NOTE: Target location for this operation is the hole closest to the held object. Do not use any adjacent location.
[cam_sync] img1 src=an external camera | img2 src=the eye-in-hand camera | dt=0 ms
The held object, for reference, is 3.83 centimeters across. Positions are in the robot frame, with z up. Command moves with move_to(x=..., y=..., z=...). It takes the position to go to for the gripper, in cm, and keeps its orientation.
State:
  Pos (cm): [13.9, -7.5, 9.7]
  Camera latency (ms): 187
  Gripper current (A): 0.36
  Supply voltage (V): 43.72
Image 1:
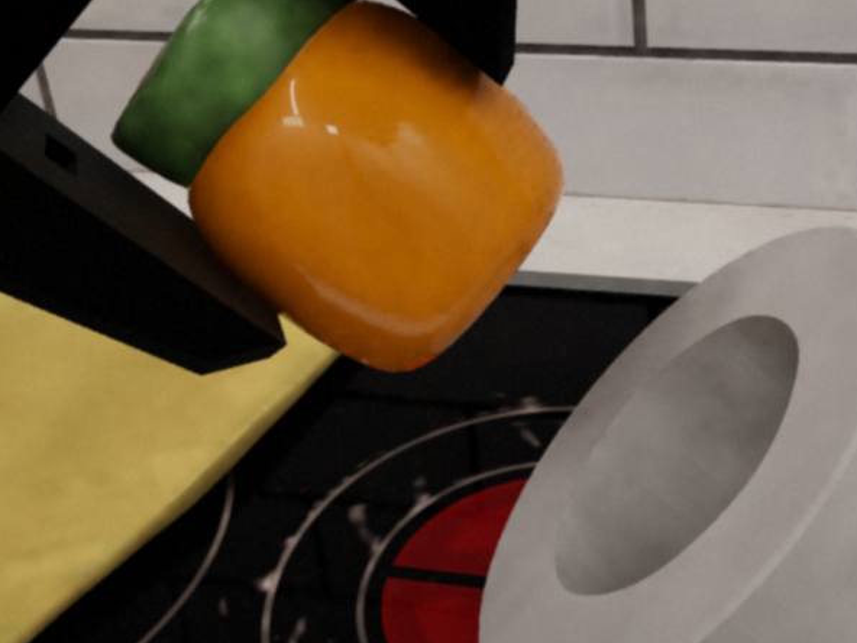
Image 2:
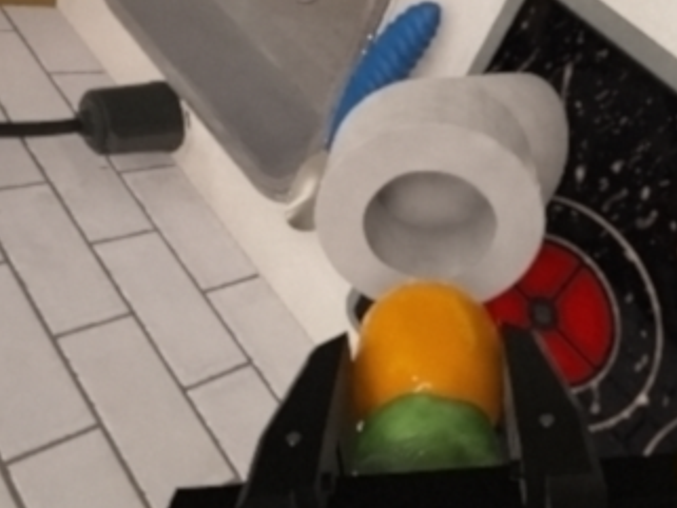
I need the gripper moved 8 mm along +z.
move_to(x=13.9, y=-7.5, z=10.5)
